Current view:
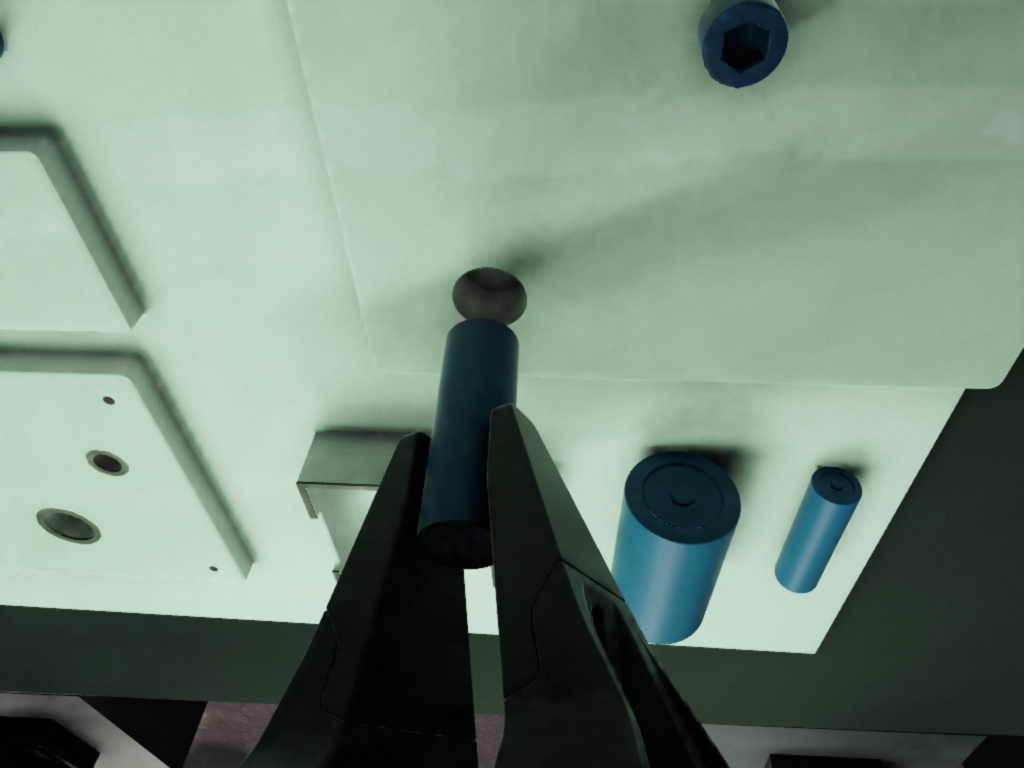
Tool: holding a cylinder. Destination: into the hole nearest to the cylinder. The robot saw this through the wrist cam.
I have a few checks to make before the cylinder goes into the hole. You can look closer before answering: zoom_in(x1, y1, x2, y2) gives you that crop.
zoom_in(250, 180, 700, 630)
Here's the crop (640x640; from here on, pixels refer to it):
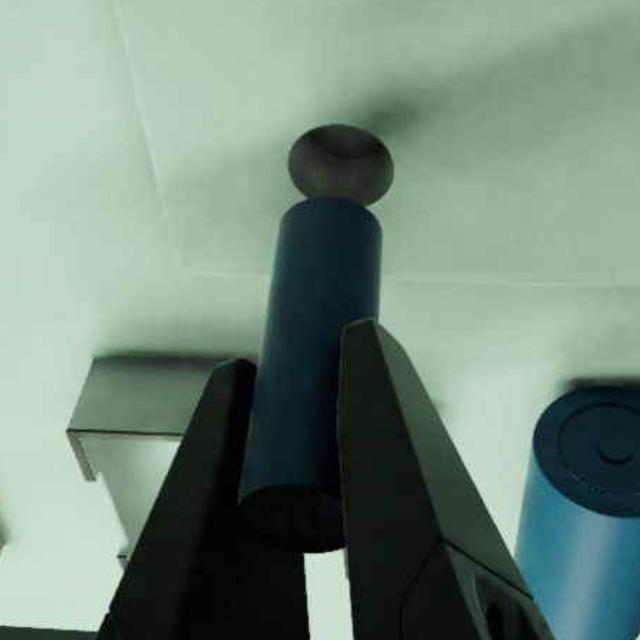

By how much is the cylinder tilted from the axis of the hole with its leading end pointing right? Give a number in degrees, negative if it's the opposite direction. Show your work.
Leading end at [330, 233]
30 mm back along its center line: [315, 393]
If it were straight, that would be at [304, 385]
The difference has a component of 11.8 px right
At about 7.71 px/mm, that's 11.8 / 7.71 = 1.5 mm
Its back end leans asin(1.5 / 30) = 3° that way, so its leading end points left
=> -3

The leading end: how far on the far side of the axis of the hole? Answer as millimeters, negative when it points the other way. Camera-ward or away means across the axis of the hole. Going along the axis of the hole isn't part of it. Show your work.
Leading end at [330, 233], hole at [340, 168]
Gap along the axis ≈ 13.4 mm
Pushed straight in, it lands at [340, 177]
Its miss has a component of 9.1 px to the far side
Scale that way ≈ 4.95 px/mm
Offset = 9.1 / 4.95 = 1.8 mm
=> 1.8

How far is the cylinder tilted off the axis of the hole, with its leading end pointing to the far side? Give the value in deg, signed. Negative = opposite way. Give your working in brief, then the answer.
If it were straight, the cylinder would be seen about 42° from end-on
It's seen about 44° from end-on
Its back end leans 44 - 42 = 2° to the far side, so its leading end points to the near side
=> -2

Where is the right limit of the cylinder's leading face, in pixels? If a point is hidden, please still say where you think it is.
[382, 240]

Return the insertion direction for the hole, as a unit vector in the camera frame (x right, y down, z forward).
[0.08, -0.70, 0.71]

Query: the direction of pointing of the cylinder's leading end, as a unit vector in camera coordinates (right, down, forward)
[0.04, -0.73, 0.68]

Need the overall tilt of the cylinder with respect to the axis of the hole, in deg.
4°
